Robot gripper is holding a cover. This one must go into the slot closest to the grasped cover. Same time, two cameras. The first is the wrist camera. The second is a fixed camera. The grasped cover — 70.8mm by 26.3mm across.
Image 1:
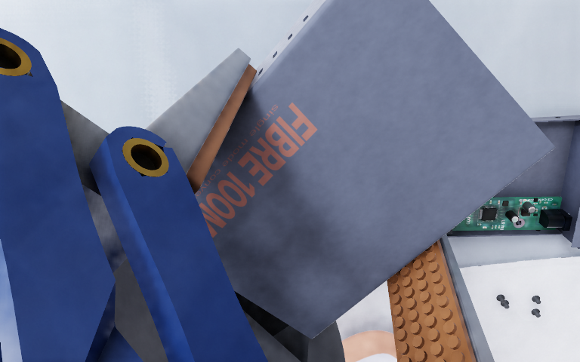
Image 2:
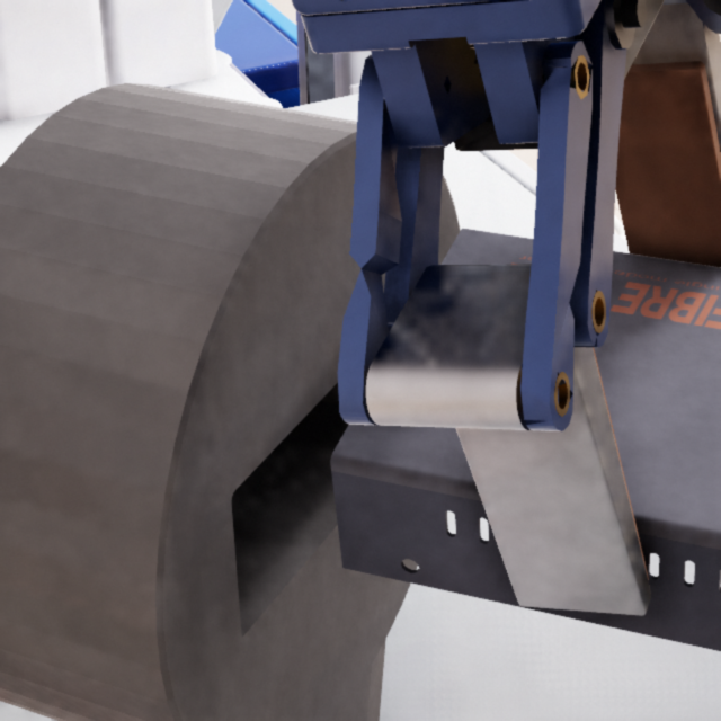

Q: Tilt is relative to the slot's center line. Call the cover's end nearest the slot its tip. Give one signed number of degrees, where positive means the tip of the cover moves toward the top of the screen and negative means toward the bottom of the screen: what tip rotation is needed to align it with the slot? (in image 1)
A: 4.8
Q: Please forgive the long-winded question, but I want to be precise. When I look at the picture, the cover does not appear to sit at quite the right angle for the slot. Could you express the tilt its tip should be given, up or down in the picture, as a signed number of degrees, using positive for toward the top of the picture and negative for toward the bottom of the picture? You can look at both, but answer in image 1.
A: +4.8°
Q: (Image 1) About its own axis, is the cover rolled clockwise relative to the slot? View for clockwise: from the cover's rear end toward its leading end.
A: No
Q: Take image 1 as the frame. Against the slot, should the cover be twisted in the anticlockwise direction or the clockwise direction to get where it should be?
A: clockwise
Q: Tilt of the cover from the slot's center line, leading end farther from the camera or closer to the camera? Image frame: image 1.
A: Farther
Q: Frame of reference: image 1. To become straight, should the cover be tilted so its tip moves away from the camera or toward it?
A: It should be tilted so its tip moves toward the camera.
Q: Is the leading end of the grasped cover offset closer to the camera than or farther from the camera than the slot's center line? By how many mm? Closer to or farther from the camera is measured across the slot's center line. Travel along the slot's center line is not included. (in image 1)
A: 14.5 mm closer
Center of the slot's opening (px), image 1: (243, 276)
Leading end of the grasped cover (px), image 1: (236, 262)
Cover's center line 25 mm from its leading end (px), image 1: (283, 216)
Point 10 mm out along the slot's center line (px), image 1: (262, 262)
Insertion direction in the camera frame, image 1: [-0.73, 0.61, 0.31]
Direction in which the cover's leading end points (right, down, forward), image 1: [-0.67, 0.67, 0.32]
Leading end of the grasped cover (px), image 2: (406, 388)
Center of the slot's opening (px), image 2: (336, 456)
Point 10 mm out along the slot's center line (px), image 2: (384, 469)
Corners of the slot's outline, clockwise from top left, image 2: (419, 295), (421, 425), (241, 637), (230, 495)
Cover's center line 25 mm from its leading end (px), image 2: (534, 411)
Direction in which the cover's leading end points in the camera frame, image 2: [-0.93, -0.17, 0.33]
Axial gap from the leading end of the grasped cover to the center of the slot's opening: 9.9 mm
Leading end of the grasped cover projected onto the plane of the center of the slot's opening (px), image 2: (358, 376)
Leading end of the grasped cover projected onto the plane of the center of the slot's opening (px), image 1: (216, 277)
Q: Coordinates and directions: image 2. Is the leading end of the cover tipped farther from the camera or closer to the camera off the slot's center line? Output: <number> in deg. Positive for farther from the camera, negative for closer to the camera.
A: -4.2
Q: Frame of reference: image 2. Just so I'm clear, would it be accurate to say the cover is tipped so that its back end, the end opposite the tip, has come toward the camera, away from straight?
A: No
